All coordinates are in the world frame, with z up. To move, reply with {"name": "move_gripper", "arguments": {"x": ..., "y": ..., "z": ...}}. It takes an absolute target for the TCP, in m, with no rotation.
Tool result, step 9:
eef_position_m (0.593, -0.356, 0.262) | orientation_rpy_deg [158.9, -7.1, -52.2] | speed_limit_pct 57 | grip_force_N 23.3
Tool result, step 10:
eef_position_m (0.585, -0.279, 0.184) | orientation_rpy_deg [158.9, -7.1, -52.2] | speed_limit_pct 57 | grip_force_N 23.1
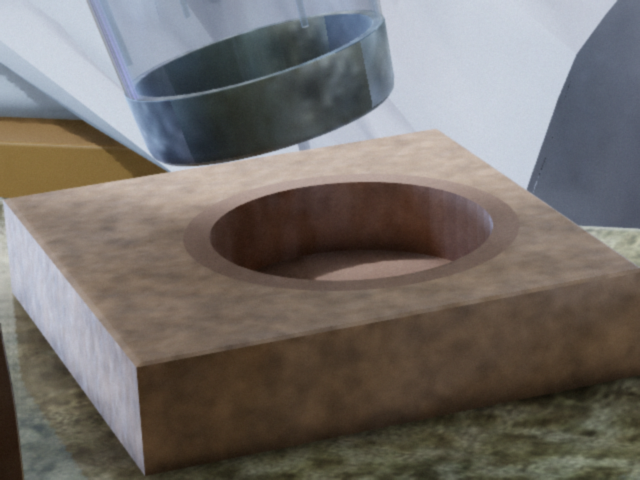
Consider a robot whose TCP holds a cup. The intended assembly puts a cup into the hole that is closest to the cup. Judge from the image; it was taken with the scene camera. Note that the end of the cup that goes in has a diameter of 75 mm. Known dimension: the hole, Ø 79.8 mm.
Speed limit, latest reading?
57%
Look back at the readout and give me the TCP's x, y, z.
(0.585, -0.279, 0.184)
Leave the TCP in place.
{"name": "move_gripper", "arguments": {"x": 0.585, "y": -0.279, "z": 0.184}}
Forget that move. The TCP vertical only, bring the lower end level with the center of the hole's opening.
{"name": "move_gripper", "arguments": {"x": 0.585, "y": -0.279, "z": 0.153}}
